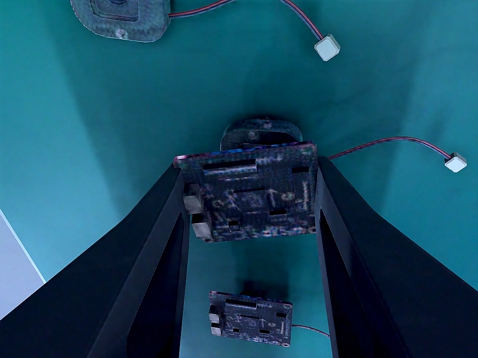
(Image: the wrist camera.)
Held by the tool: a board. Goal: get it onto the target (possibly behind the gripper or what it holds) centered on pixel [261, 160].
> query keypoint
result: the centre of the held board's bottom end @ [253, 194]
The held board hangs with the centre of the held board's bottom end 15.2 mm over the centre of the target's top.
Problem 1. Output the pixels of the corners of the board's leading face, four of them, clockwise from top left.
[172, 155], [315, 137], [321, 227], [204, 238]
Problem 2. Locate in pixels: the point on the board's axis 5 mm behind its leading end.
[253, 207]
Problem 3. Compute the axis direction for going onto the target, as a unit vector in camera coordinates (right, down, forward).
[0.19, -0.68, 0.71]
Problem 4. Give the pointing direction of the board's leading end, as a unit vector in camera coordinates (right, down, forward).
[0.01, -0.72, 0.69]
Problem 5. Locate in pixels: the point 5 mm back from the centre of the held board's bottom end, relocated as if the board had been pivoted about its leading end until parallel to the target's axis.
[250, 206]
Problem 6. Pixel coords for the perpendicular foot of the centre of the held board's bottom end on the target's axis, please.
[253, 194]
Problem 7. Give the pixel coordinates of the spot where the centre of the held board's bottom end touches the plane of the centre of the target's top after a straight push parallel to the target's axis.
[261, 160]
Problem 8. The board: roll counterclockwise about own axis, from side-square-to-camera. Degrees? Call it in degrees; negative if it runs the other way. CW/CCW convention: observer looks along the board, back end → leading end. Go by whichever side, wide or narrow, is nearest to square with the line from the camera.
8
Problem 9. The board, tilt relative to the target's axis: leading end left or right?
Left
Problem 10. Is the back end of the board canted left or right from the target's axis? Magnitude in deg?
Right, 10°
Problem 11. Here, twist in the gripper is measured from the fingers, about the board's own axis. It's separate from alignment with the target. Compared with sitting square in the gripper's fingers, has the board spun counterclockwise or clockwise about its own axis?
Counterclockwise
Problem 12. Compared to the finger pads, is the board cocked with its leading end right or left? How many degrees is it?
0°
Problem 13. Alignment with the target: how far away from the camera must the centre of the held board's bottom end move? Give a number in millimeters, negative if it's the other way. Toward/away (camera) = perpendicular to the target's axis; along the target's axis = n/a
-0.2
